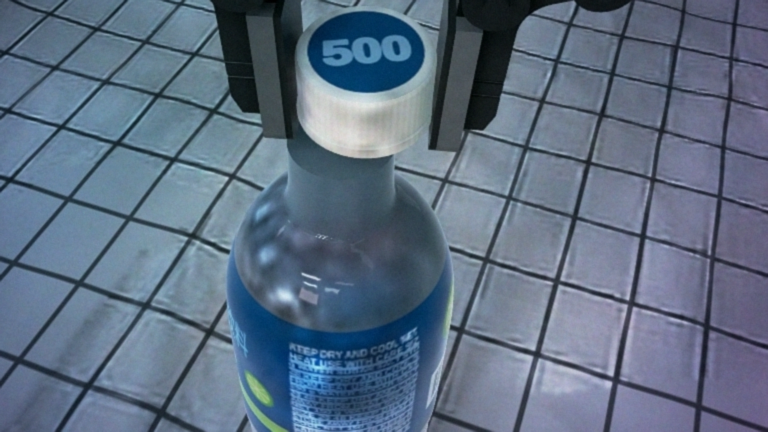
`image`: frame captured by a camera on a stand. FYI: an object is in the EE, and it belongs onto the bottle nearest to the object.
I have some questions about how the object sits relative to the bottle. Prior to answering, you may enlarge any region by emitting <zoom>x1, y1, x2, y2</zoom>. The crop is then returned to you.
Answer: <zoom>250, 0, 520, 270</zoom>
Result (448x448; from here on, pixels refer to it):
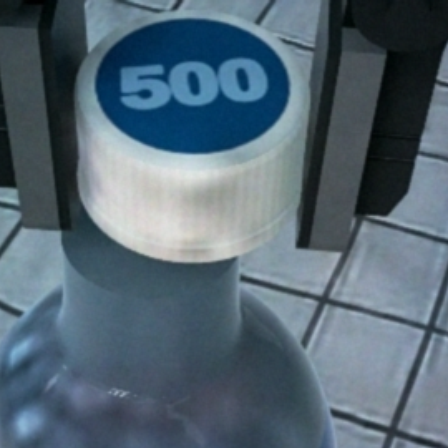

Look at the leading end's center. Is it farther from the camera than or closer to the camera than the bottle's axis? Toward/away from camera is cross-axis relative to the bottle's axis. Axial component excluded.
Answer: farther

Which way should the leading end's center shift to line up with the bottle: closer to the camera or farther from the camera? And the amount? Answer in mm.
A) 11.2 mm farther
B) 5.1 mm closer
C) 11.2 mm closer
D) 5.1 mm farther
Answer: B

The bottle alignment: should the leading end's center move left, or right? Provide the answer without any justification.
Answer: left

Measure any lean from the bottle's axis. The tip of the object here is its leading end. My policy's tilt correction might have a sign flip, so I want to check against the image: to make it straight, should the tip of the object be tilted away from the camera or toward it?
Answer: The tip should be tilted toward the camera.

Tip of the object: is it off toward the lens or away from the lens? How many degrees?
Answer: Away from the lens, 7°

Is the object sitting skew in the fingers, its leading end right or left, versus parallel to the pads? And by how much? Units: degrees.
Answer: 0°

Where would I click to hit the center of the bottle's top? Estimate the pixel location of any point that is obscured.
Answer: [151, 234]

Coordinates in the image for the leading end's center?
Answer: [191, 176]

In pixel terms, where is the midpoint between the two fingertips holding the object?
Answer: [191, 160]

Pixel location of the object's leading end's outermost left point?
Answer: [77, 174]

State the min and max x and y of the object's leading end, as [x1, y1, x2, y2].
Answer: [77, 96, 303, 263]

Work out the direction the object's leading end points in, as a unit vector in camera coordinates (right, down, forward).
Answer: [-0.03, 0.57, 0.82]

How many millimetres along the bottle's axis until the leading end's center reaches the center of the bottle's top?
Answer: 6.3 mm

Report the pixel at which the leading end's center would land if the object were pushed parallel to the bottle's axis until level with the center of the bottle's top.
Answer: [189, 210]
